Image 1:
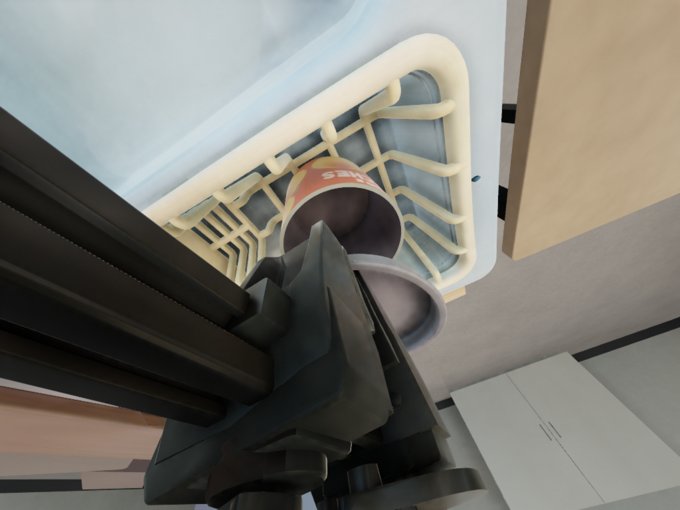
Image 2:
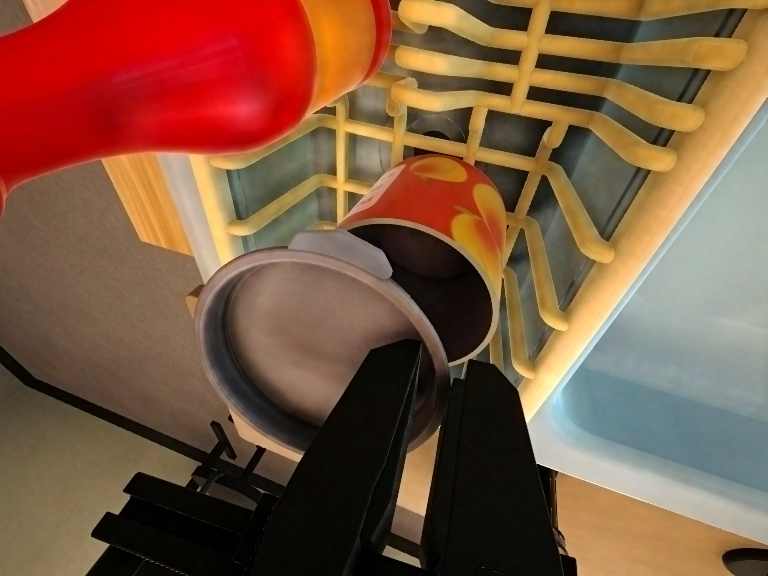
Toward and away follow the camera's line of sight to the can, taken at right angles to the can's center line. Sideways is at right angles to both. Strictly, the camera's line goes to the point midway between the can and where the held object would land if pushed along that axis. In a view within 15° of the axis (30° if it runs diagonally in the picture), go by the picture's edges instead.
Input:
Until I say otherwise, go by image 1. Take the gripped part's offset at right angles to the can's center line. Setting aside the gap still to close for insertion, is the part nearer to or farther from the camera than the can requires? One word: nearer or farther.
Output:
farther

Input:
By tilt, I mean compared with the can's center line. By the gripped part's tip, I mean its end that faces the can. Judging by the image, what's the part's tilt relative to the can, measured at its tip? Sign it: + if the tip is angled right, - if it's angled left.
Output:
14°

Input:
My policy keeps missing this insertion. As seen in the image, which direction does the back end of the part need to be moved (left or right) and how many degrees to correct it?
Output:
Right, 14 degrees

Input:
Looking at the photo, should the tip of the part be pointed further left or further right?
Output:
It should be pointed further left.
